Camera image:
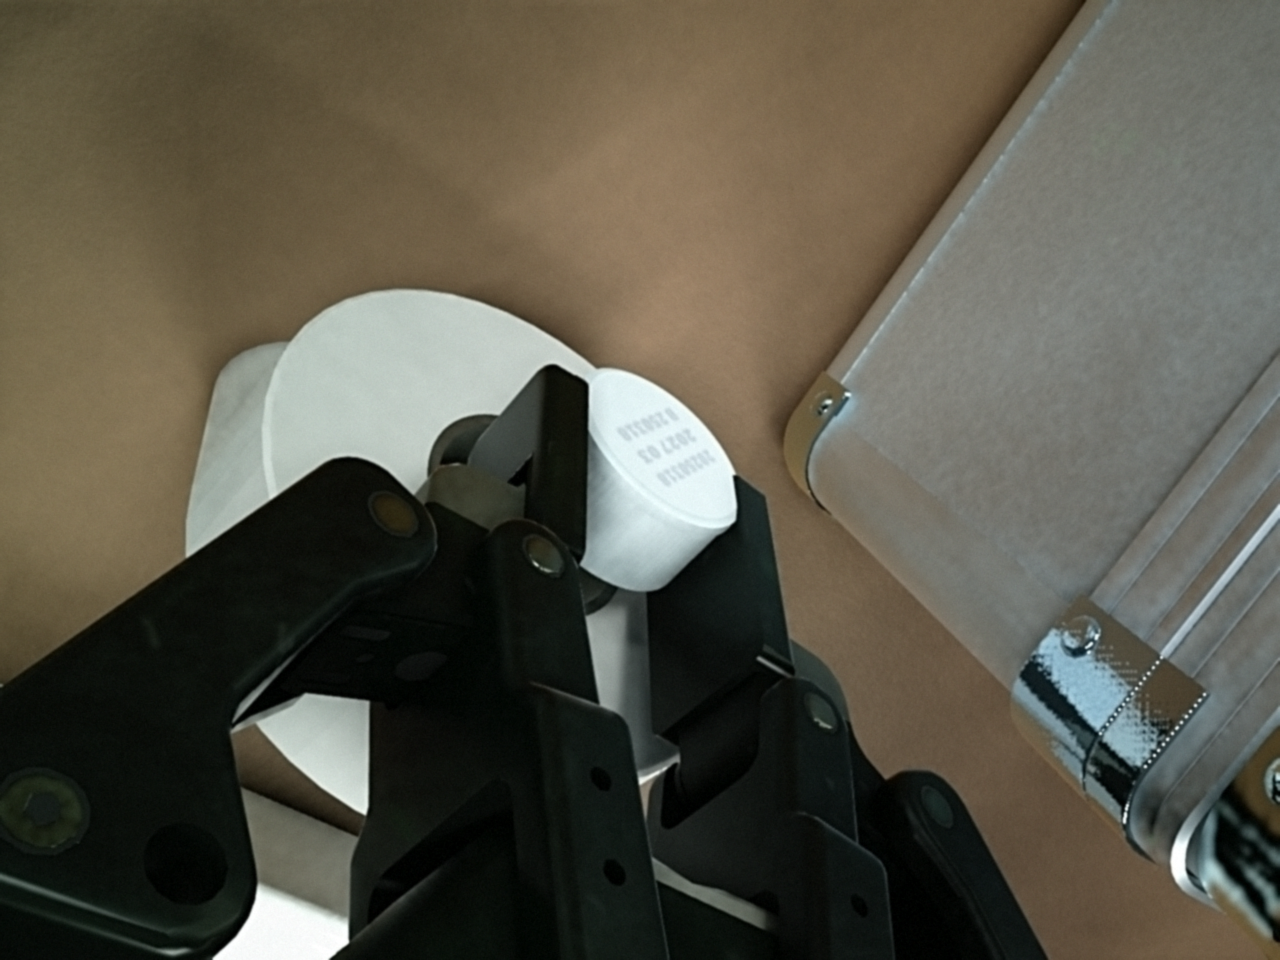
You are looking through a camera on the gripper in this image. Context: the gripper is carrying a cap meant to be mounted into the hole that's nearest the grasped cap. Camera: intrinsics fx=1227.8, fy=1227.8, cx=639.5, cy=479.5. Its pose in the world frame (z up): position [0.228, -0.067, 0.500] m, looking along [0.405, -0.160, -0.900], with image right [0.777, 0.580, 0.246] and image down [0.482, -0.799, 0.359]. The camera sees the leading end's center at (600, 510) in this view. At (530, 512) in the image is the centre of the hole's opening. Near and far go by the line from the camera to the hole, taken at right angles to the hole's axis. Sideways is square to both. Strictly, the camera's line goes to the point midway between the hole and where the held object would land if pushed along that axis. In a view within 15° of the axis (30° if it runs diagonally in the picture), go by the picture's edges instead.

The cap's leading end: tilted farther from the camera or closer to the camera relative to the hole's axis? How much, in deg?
closer, 6.4 deg
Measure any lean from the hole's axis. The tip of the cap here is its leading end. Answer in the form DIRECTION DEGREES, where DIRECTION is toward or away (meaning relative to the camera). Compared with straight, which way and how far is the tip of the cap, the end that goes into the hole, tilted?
toward 6.4
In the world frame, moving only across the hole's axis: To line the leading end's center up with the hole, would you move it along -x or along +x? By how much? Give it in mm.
-x, 6.7 mm
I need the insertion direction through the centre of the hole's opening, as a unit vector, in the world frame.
[0.00, -0.88, -0.48]
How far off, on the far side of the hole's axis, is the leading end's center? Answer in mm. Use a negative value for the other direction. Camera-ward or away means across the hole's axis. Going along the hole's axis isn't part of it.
1.8
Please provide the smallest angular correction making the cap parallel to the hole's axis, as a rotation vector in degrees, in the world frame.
[8, 1, -1]
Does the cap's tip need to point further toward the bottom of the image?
No
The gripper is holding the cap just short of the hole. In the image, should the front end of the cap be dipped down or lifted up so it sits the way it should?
up
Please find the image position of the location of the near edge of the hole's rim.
(473, 559)
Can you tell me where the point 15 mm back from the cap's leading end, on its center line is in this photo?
(662, 446)
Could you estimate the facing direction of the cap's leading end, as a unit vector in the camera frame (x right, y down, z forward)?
[-0.61, 0.63, 0.48]
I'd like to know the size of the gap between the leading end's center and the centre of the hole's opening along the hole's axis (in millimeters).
9.0 mm
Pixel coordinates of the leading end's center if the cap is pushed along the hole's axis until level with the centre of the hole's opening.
(564, 540)
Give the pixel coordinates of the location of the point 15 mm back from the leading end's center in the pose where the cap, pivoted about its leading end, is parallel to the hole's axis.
(663, 456)
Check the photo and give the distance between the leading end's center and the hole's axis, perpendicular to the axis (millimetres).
6.9 mm
